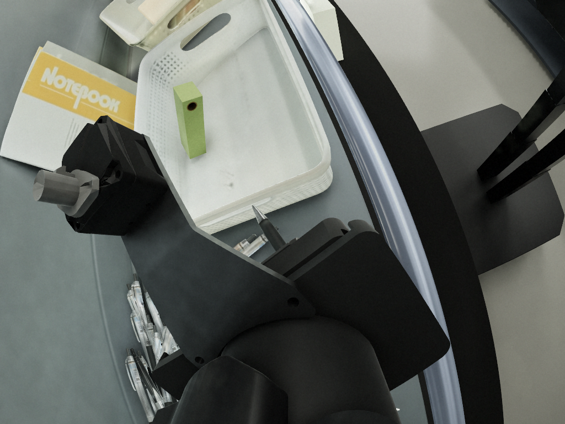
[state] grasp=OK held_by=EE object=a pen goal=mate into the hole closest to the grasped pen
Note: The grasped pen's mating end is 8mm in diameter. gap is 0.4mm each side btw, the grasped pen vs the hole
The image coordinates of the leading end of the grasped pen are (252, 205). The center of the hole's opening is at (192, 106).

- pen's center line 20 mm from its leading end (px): (267, 227)
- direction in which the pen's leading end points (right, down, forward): [-0.55, -0.77, 0.33]
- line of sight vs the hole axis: 42°
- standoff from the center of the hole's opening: 124 mm
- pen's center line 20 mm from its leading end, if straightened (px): (267, 227)
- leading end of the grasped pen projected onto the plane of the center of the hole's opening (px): (188, 106)
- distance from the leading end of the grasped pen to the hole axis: 3 mm
